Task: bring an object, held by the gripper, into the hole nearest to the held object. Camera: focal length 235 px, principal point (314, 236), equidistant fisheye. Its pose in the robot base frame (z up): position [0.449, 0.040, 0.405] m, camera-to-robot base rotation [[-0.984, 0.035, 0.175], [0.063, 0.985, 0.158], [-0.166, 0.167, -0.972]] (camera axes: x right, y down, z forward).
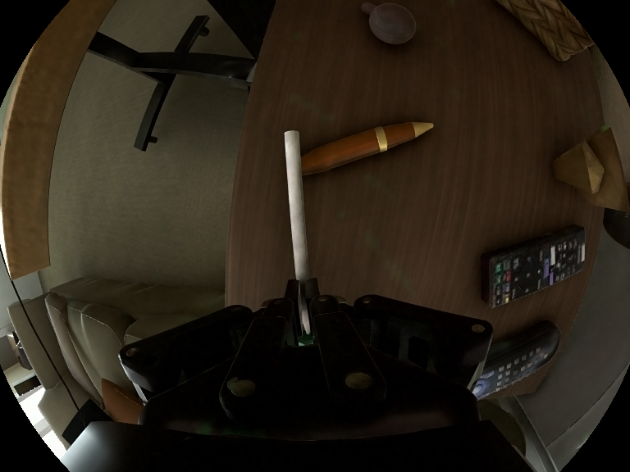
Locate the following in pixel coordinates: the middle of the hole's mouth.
(307, 336)
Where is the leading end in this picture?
(308, 333)
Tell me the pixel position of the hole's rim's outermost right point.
(315, 335)
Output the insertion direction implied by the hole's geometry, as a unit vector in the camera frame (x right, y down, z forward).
[0.06, 0.99, 0.16]
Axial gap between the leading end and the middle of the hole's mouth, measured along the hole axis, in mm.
1.2 mm
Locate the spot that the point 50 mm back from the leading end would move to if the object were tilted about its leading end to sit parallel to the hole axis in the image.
(301, 262)
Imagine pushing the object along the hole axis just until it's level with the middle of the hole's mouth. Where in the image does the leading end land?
(308, 334)
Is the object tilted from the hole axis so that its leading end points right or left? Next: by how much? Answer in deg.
0°
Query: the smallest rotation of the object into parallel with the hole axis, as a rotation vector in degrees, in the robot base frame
[-1, 0, -1]
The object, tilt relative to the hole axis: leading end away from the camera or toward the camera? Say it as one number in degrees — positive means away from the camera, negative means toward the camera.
-2
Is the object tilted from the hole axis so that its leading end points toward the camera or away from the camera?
Toward
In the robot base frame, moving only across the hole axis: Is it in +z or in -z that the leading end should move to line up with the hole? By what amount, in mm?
+z, 2.0 mm
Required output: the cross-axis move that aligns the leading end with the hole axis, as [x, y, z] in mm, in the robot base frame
[0.0, 0.0, 2.0]
